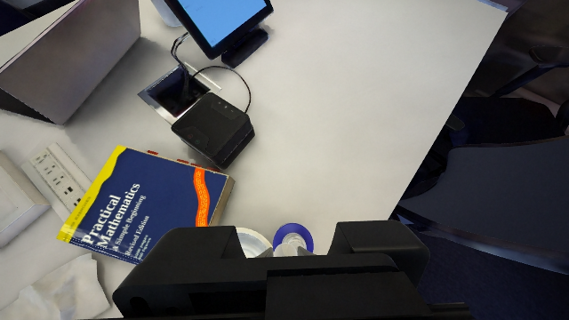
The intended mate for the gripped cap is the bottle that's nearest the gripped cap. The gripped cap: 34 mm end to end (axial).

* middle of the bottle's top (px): [296, 251]
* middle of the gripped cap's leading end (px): [285, 255]
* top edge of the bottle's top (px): [296, 241]
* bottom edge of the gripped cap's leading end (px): [285, 268]
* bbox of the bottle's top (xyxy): [287, 241, 305, 261]
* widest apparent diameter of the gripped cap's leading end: 25 px
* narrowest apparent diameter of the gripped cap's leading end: 24 px
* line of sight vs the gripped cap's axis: 22 degrees
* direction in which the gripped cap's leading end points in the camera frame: [-0.01, 0.12, 0.99]
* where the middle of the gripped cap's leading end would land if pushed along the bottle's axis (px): [285, 254]
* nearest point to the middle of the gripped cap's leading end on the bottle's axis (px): [296, 251]
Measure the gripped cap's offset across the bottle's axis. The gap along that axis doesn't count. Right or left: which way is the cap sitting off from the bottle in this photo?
left
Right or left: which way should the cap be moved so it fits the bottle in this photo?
right
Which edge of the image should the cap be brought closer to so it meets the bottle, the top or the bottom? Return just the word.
top
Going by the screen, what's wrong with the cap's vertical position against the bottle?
It's low
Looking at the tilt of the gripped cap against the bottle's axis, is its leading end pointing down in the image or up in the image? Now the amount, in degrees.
Can't tell exactly from this view: probably between 47 degrees up and 10 degrees down. A closer look or another angle would help.
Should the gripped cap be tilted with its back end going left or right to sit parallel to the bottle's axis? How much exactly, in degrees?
Can't tell exactly from this view: probably between 30 degrees left and 27 degrees right. I'd look again from closer, or from another side.
